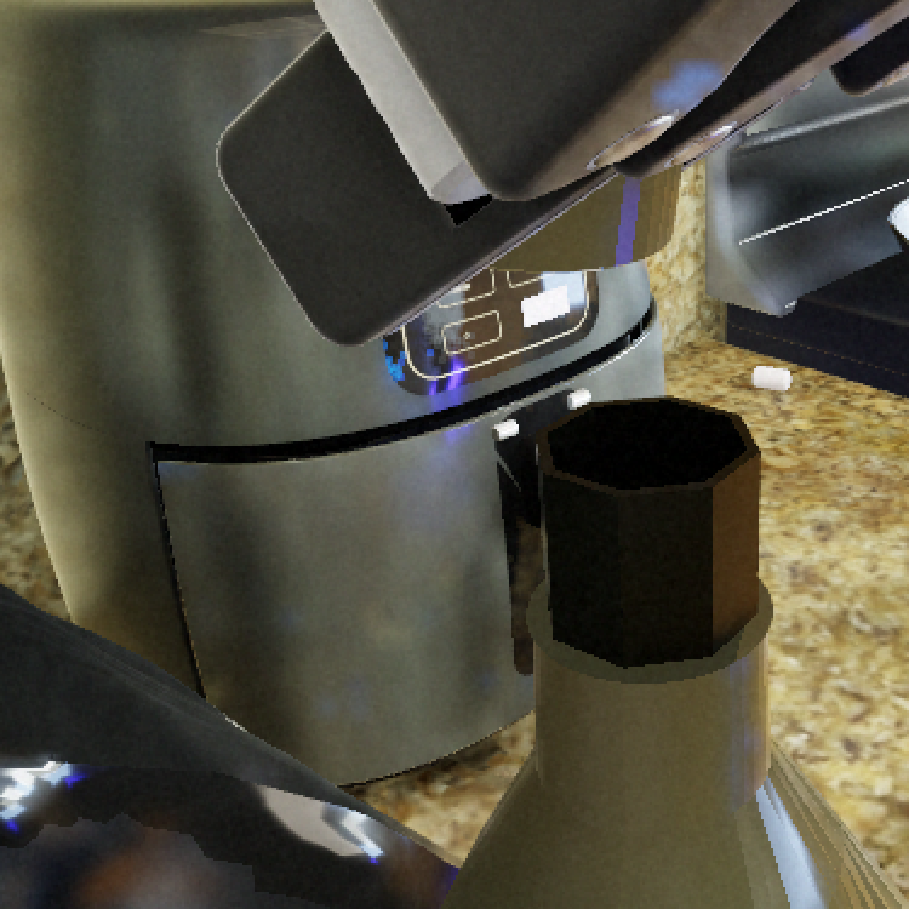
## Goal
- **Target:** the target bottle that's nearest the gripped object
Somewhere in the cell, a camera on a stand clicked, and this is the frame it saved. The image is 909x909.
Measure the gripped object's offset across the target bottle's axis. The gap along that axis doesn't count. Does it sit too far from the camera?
No.
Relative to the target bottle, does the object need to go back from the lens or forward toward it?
Back from the lens, 7.0 mm.
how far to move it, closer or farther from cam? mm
farther, 7.0 mm
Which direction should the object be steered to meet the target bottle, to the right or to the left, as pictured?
It should be steered to the right.
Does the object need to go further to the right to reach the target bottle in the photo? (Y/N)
Y
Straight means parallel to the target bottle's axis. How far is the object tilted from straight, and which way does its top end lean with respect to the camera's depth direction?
3 degrees, top end toward the camera
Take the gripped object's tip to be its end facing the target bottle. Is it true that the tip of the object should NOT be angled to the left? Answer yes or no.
yes
